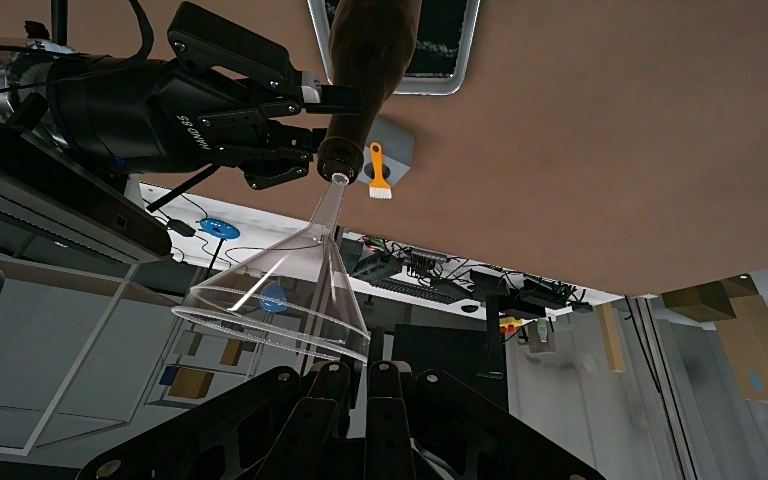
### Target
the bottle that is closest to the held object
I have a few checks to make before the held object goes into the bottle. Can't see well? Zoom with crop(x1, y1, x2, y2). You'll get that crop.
crop(290, 130, 390, 230)
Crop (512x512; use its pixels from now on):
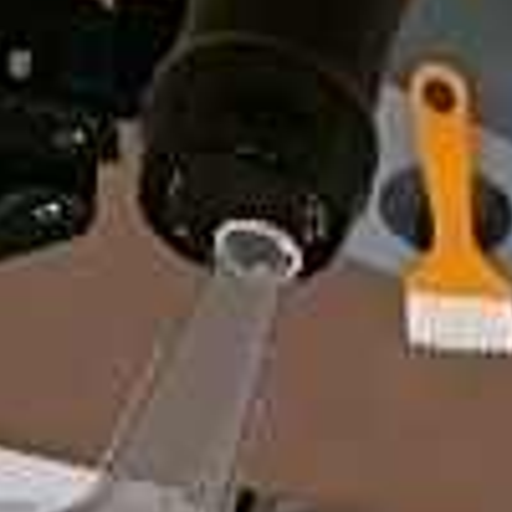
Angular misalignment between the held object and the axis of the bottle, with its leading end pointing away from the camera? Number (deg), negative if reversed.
0.0
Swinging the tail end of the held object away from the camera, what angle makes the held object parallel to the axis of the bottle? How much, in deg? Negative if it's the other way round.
0.0
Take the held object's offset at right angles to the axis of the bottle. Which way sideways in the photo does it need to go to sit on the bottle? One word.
left
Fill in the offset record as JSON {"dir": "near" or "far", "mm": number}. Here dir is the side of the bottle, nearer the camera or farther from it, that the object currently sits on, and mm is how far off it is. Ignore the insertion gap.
{"dir": "far", "mm": 2.5}
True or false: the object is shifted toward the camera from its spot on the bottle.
False
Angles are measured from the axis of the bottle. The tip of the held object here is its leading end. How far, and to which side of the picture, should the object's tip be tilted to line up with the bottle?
5.0° to the left
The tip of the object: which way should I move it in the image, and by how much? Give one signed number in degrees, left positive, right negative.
5.0°
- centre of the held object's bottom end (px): (259, 247)
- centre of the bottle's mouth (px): (239, 219)
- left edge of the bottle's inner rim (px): (166, 196)
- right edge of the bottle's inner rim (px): (311, 242)
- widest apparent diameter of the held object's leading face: 93 px
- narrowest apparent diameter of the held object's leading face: 55 px
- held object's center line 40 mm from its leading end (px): (164, 491)
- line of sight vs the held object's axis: 53.2°
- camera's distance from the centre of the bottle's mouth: 20.0 cm
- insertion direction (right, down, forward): [0.14, -0.88, 0.45]
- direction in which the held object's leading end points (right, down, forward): [0.22, -0.86, 0.46]
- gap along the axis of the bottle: 1.7 mm
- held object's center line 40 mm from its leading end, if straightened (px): (192, 500)
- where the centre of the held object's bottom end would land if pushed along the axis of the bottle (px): (262, 238)
